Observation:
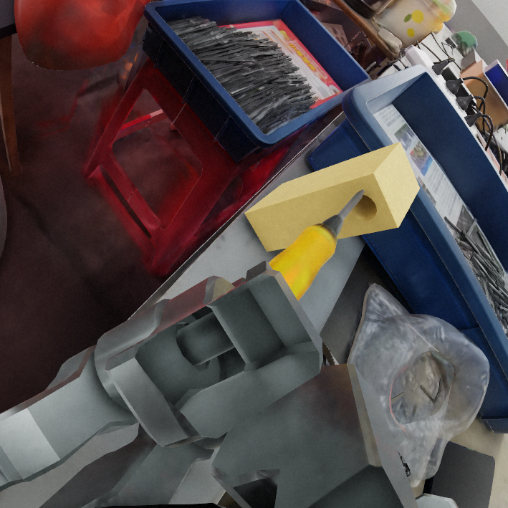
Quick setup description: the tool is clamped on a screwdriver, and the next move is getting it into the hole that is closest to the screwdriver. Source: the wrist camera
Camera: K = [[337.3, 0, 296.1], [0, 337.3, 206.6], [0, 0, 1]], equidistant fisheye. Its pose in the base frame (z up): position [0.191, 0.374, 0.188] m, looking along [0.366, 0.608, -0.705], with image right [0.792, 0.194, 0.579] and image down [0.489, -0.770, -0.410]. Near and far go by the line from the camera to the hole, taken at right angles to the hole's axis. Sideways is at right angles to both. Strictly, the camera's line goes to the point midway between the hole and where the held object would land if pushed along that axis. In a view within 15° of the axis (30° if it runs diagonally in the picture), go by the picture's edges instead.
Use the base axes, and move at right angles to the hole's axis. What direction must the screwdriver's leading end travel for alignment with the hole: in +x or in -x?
+x
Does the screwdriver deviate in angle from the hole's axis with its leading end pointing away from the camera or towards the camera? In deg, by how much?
towards, 1°
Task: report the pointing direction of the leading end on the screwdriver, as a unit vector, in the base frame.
[0.44, 0.90, 0.01]
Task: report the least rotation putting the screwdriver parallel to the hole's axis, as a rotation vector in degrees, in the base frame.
[-1, 0, 0]
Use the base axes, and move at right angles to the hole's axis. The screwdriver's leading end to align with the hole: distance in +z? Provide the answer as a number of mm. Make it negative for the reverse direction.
-8.5
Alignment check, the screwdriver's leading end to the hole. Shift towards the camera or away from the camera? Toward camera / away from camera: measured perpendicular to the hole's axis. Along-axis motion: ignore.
away
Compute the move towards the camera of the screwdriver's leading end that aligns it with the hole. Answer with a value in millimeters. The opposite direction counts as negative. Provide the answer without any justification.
-10.3
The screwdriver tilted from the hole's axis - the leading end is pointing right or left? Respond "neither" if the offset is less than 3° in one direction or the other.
neither
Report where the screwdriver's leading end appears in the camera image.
[362, 190]
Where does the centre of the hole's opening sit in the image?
[362, 207]
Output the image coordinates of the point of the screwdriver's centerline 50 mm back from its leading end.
[308, 254]
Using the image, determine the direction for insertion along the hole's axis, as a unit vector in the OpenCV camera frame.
[0.52, -0.48, 0.71]
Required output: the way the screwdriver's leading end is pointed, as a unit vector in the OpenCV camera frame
[0.53, -0.48, 0.70]
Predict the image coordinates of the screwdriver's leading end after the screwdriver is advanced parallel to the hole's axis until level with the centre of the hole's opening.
[365, 187]
